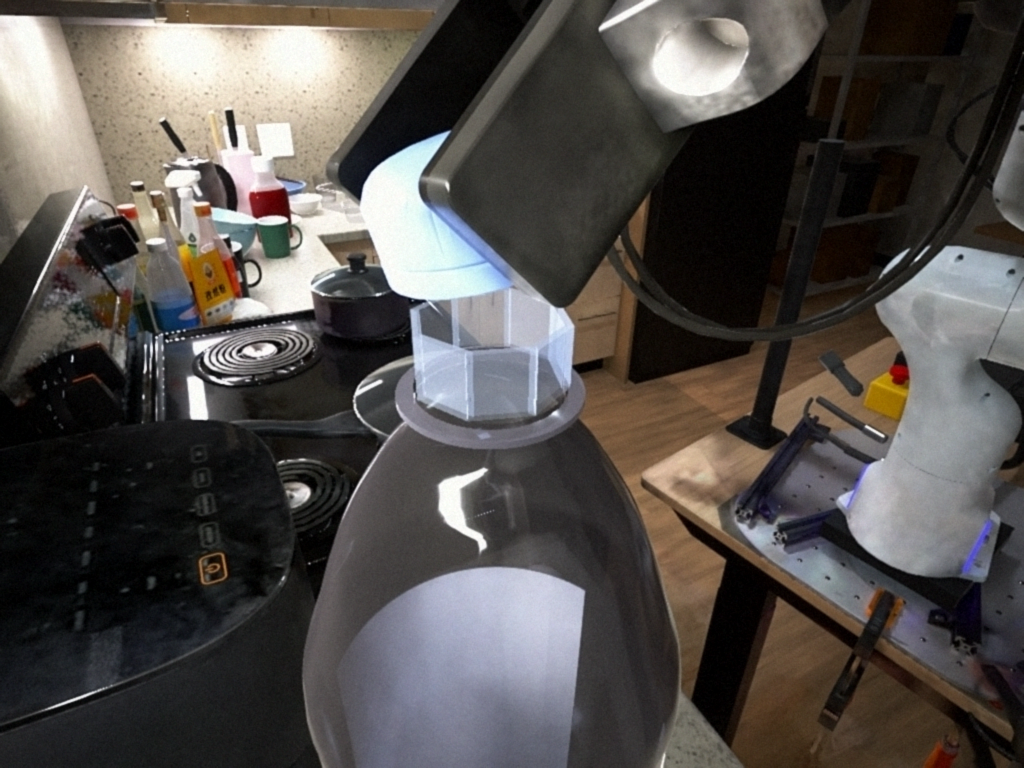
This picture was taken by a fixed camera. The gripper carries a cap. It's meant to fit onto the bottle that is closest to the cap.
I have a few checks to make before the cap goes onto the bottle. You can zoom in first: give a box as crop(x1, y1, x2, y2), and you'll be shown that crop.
crop(360, 100, 740, 480)
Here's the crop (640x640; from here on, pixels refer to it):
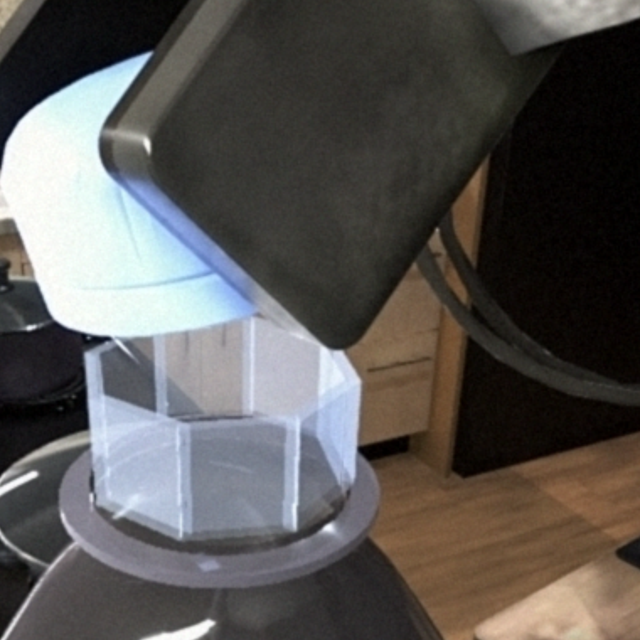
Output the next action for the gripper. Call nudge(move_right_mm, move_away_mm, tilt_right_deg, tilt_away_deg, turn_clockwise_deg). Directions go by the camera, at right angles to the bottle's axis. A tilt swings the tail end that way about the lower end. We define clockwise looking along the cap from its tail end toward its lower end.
nudge(-0.9, 3.5, 16, 3, 0)
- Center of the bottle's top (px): [218, 365]
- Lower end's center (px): [228, 248]
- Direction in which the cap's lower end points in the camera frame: [0.26, 0.81, 0.53]
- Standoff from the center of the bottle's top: 12 mm
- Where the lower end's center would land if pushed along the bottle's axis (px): [228, 381]
